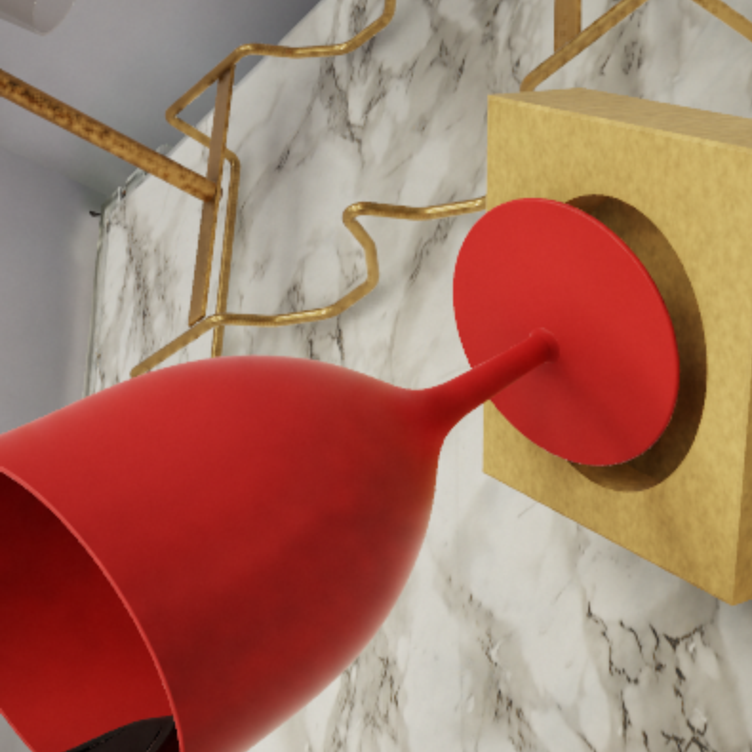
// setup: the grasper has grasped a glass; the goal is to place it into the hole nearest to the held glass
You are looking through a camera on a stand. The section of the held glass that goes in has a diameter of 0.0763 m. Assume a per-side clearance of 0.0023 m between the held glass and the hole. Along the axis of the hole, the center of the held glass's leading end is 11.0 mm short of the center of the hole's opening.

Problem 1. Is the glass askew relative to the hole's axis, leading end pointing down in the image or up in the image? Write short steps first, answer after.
Leading end at (562,334)
50 mm back along its center line: (437,409)
If it were straight, that would be at (404,364)
The difference has a component of 50.3 px down in the image
At about 4.04 px/mm, that's 50.3 / 4.04 = 12.5 mm
Its back end leans asin(12.5 / 50) = 14° that way, so its leading end points up in the image
So: Up
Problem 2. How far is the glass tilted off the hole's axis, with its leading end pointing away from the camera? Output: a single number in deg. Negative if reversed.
9
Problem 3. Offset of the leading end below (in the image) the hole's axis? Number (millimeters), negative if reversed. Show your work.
Leading end at (562,334), hole at (604,345)
Gap along the axis ≈ 11.0 mm
Pushed straight in, it lands at (595,328)
Its miss has a component of 18.8 px up in the image
Scale that way ≈ 3.7 px/mm
Offset = 18.8 / 3.7 = 5.1 mm
So: -5.1
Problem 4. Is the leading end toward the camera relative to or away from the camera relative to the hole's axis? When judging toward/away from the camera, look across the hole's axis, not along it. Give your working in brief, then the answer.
Leading end at (562,334), hole at (604,345)
Gap along the axis ≈ 11.0 mm
Pushed straight in, it lands at (595,328)
Its miss has a component of 5.9 px away from the camera
Scale that way ≈ 2.28 px/mm
Offset = 5.9 / 2.28 = 2.6 mm
So: Away
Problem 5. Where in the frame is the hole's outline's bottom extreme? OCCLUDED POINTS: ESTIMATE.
(631,492)
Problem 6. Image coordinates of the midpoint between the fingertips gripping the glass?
(130,750)
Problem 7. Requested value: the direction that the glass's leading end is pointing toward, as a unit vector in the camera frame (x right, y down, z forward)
[0.65, -0.43, 0.63]
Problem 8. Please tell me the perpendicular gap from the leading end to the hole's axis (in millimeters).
5.7 mm
